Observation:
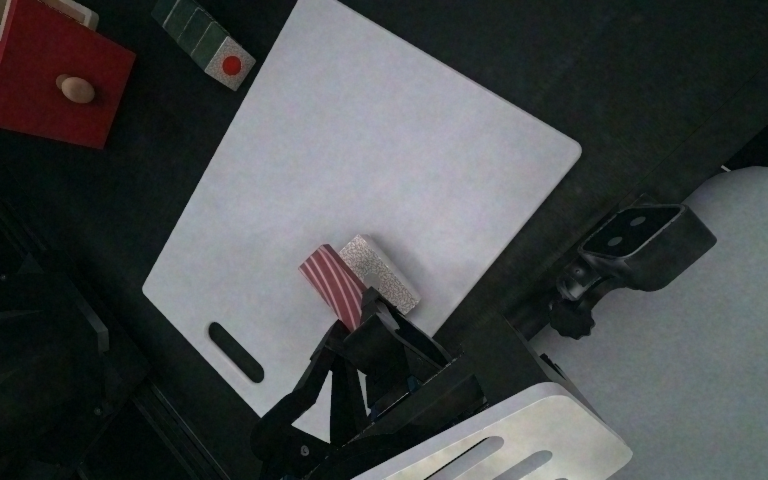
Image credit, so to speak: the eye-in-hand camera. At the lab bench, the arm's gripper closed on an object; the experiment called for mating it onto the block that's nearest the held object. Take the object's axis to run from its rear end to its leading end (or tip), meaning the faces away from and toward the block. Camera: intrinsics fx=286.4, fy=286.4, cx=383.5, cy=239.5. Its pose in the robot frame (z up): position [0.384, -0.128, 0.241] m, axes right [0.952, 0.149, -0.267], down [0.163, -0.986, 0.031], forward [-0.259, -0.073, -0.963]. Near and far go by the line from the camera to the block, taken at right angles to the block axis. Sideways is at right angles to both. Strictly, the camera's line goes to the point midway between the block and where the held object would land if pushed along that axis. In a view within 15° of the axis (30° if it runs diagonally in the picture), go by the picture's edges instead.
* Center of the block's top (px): (371, 282)
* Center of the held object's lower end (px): (352, 296)
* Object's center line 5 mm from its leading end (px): (349, 298)
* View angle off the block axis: 21°
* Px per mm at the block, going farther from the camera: 1.2
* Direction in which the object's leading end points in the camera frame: [0.26, -0.03, 0.96]
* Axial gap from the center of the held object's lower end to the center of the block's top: 33.7 mm
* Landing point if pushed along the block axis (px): (368, 287)
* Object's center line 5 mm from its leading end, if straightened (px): (349, 298)
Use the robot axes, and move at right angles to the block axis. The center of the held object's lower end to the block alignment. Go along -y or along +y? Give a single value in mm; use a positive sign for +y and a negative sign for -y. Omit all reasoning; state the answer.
+4.5
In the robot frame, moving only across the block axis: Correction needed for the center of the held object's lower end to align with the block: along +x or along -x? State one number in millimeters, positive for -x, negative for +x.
-2.0
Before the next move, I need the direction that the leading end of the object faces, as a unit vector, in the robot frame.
[-0.01, 0.00, -1.00]
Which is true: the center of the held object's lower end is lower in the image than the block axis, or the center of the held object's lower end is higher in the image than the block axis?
Lower
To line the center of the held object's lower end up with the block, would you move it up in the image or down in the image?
Up
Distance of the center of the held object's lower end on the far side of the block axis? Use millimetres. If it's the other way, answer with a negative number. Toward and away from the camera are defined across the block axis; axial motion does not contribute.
+4.4
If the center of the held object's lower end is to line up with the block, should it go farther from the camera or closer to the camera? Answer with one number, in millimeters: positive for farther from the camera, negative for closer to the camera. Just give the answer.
-4.4
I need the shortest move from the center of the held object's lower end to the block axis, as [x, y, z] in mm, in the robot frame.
[2.0, 4.5, 0.0]
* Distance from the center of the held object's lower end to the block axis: 4.9 mm
